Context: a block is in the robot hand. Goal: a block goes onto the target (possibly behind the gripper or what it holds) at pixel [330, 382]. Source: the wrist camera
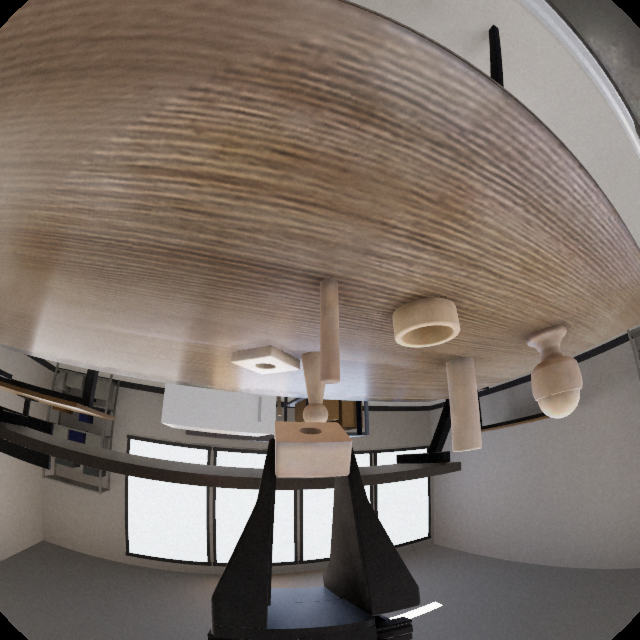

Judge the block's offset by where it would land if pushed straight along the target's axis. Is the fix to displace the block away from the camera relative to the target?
No

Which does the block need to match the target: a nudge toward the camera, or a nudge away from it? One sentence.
It needs a nudge toward the camera.

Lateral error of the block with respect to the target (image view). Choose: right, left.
Left

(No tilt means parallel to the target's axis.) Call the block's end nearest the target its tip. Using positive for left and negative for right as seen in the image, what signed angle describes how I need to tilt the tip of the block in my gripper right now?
3°

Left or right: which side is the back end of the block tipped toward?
Left

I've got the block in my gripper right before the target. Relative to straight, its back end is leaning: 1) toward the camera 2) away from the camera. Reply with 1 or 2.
2
